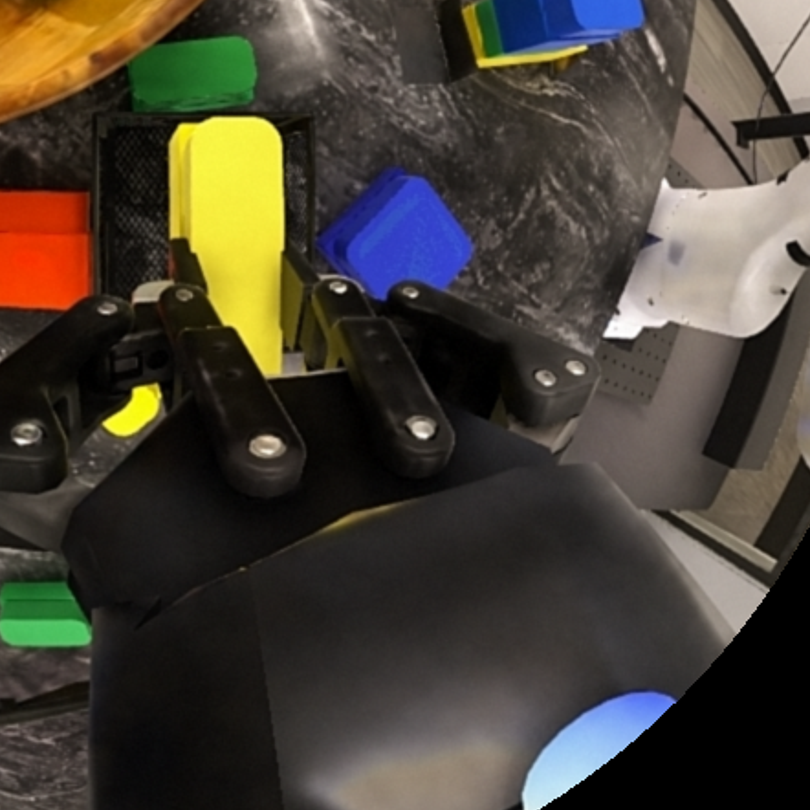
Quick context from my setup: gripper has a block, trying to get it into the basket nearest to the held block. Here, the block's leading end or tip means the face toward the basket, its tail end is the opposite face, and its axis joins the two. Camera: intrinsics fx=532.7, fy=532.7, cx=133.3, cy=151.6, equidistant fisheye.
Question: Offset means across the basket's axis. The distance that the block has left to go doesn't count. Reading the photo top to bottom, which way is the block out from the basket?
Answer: Toward the bottom

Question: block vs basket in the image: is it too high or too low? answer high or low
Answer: low

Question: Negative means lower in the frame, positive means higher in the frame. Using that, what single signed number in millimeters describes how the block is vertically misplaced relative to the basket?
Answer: -5.8 mm

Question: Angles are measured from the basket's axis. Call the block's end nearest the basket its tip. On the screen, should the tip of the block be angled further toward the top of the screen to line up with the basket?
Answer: Yes

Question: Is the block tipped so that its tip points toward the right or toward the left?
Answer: Its tip points toward the left.

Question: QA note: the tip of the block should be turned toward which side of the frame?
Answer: Right
